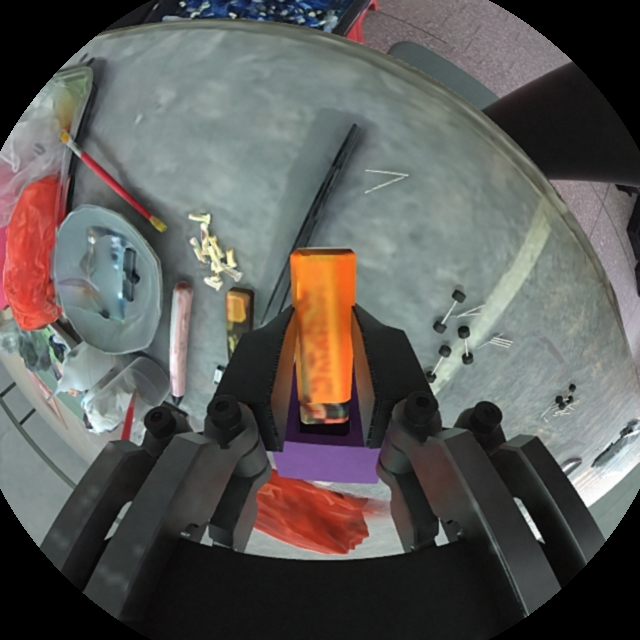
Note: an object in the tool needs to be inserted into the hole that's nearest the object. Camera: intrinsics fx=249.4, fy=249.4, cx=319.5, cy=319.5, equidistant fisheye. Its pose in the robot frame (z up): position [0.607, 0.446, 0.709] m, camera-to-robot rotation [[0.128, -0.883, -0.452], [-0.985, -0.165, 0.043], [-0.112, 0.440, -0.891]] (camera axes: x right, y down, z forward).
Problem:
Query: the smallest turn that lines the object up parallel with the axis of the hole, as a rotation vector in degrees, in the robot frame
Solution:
[1, -6, -1]
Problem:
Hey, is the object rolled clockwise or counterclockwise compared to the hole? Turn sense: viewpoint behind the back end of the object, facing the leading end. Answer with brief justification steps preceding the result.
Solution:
Across its leading end, its midline runs from (302, 419) to (346, 418)
Matched to the hole, that would run from (302, 417) to (346, 420)
So it's rolled about 8° counterclockwise
Answer: counterclockwise
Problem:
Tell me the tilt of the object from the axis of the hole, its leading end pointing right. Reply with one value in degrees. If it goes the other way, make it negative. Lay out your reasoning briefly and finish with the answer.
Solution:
Leading end at (324, 419)
50 mm back along its center line: (323, 327)
If it were straight, that would be at (324, 333)
The difference has a component of 0.6 px left
At about 2.5 px/mm, that's 0.6 / 2.5 = 0.2 mm
Its back end leans asin(0.2 / 50) = 0° that way
Answer: 0
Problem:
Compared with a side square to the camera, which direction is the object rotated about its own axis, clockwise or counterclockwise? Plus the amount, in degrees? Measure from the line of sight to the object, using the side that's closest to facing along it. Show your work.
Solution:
Across its leading end, its midline runs from (302, 419) to (346, 418)
Square to the camera, that would run from (302, 418) to (346, 418)
So it's rolled about 2° counterclockwise
Answer: 2° counterclockwise
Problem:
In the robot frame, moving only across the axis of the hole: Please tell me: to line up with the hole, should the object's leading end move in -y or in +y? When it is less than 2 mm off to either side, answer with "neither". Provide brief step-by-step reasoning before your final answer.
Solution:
Move right ≈ -0.7 mm, along [0.14, -0.99, -0.10]
Move away from the camera ≈ -0.4 mm, along [-0.01, 0.10, -0.99]
y: -0.7 × -0.99 + -0.4 × 0.1 = 0.7 mm
Answer: neither
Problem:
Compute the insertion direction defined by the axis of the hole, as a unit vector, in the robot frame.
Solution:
[-0.99, -0.14, 0.00]
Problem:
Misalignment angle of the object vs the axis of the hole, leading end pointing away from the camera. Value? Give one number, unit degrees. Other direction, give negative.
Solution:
-6
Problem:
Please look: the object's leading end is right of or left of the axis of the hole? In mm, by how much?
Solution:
0.7 mm right
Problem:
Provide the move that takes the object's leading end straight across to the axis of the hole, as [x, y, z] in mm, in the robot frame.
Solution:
[-0.1, 0.7, 0.5]
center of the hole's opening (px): (323, 423)
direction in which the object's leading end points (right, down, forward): [0.01, 0.94, 0.35]
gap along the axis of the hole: 3.2 mm
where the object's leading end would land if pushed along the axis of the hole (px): (324, 422)
